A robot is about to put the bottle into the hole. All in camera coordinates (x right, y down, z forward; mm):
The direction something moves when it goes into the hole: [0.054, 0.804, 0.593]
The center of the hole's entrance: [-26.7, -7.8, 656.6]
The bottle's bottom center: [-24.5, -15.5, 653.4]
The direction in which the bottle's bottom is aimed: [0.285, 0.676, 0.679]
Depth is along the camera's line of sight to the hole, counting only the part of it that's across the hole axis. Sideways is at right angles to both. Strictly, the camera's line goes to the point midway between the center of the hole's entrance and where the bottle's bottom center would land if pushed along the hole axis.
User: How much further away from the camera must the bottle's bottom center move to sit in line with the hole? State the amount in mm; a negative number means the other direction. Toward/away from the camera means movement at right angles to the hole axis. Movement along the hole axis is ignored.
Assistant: -1.7
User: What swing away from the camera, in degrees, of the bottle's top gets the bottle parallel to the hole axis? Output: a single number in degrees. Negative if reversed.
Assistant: 7
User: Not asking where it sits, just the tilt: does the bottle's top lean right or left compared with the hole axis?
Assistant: left
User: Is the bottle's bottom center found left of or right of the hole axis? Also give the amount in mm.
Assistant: 2.8 mm right
